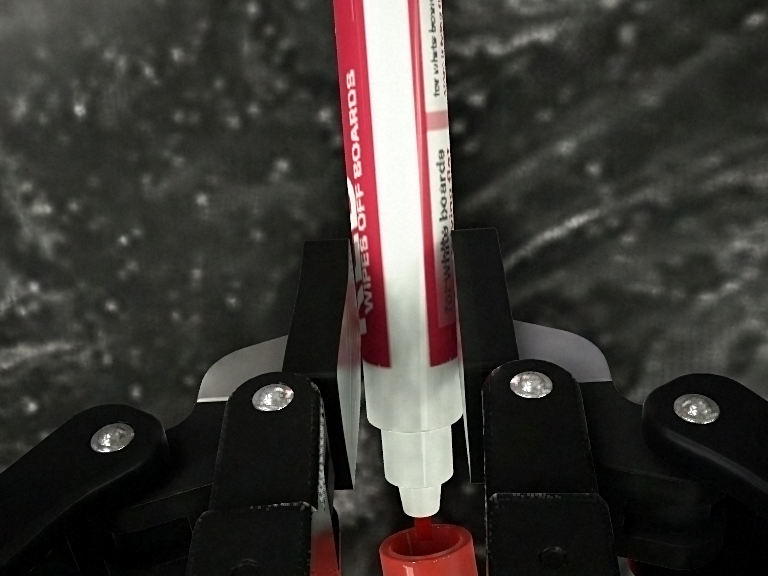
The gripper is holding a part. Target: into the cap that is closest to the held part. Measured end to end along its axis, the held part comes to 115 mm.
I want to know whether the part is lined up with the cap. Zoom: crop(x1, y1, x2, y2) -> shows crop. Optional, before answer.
crop(300, 356, 520, 576)
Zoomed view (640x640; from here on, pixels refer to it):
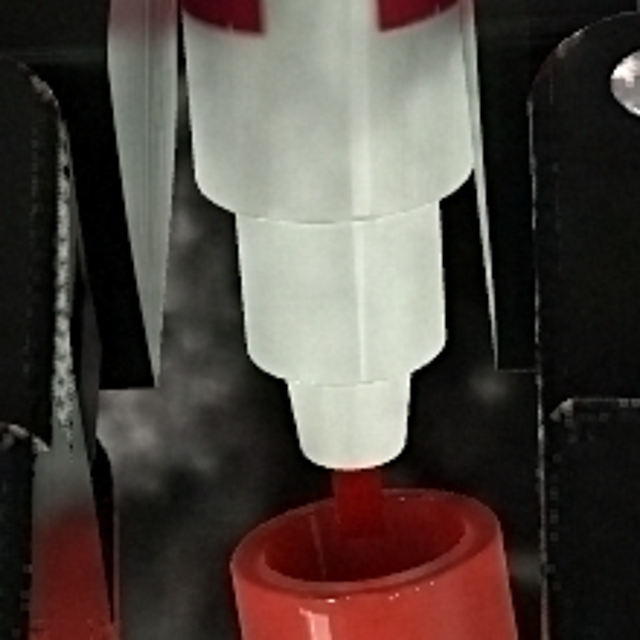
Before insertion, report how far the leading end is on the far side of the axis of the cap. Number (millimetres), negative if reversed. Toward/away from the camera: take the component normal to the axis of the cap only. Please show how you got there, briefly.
Leading end at x=359, y=527, cap at x=364, y=539
Gap along the axis ≈ 1.5 mm
Pushed straight in, it lands at x=363, y=549
Its miss has a component of 9.9 px towards the camera
Scale that way ≈ 6.1 px/mm
Offset = 9.9 / 6.1 = 1.6 mm
Final answer: -1.6
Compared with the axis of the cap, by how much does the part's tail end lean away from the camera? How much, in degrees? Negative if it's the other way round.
-7
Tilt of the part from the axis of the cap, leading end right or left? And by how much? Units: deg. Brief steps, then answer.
Leading end at x=359, y=527
30 mm back along its center line: x=328, y=68
If it were straight, that would be at x=284, y=56
The difference has a component of 41.3 px right
At about 16.6 px/mm, that's 41.3 / 16.6 = 2.5 mm
Its tail end leans asin(2.5 / 30) = 5° that way, so its leading end points left
Final answer: 5° left
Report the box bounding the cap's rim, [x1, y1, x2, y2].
[263, 499, 465, 582]
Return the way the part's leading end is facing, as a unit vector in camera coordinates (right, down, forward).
[0.07, 0.97, 0.22]
